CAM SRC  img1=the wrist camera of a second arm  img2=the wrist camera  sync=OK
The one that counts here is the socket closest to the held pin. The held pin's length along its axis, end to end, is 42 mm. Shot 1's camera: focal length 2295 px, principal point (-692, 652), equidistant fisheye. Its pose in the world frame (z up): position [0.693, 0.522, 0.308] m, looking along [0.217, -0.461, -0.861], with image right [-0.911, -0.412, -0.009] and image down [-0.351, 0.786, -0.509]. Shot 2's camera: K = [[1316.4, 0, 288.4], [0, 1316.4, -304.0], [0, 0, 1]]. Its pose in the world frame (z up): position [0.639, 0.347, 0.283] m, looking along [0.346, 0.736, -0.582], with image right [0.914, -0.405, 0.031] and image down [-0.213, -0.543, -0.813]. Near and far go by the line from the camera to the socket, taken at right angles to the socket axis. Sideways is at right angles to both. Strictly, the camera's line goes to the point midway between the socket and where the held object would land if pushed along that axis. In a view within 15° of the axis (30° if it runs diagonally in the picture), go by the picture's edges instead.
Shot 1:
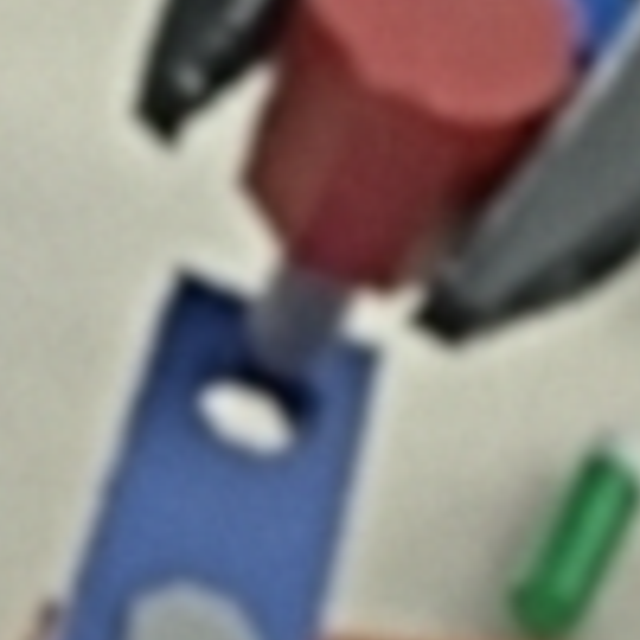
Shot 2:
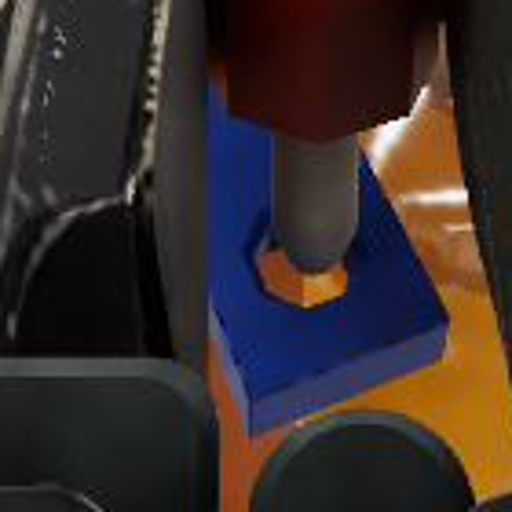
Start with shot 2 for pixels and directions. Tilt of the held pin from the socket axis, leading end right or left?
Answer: right

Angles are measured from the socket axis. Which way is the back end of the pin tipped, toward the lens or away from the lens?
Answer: Away from the lens

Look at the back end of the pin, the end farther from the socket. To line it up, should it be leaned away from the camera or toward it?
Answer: Toward it

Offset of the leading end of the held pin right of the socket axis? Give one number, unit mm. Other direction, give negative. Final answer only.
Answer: 1

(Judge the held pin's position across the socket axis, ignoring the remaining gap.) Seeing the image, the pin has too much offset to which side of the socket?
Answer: The right

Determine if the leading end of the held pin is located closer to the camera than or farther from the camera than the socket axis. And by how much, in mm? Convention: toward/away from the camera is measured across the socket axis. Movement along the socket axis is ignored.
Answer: 2 mm closer
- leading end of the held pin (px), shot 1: (281, 352)
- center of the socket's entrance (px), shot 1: (260, 393)
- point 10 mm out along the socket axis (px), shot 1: (303, 310)
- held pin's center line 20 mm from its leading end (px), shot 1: (353, 202)
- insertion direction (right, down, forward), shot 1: [0.01, 0.51, 0.86]
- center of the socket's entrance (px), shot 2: (305, 252)
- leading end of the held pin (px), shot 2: (312, 257)
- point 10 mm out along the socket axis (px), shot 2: (310, 182)
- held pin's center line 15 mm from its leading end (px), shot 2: (315, 122)
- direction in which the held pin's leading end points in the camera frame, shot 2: [-0.01, 0.90, 0.44]
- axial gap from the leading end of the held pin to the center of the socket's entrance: 3 mm
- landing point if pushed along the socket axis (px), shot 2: (311, 275)
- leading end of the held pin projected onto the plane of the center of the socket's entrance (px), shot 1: (270, 374)
